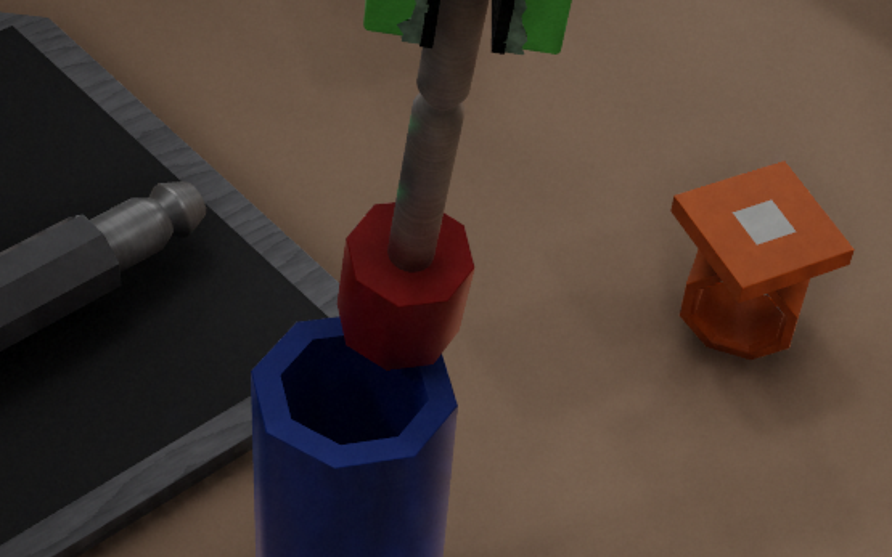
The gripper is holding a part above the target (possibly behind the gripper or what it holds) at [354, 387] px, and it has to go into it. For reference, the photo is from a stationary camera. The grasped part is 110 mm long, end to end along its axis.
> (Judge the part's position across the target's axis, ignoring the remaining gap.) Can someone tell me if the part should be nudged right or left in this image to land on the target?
It should be nudged left.

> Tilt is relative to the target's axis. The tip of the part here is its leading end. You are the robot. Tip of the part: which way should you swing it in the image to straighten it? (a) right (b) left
a

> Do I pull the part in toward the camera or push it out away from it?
Pull it in toward the camera, 10.6 mm.

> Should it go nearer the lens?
Yes

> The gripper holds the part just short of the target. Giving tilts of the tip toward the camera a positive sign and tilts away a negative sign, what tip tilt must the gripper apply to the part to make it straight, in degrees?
+12°
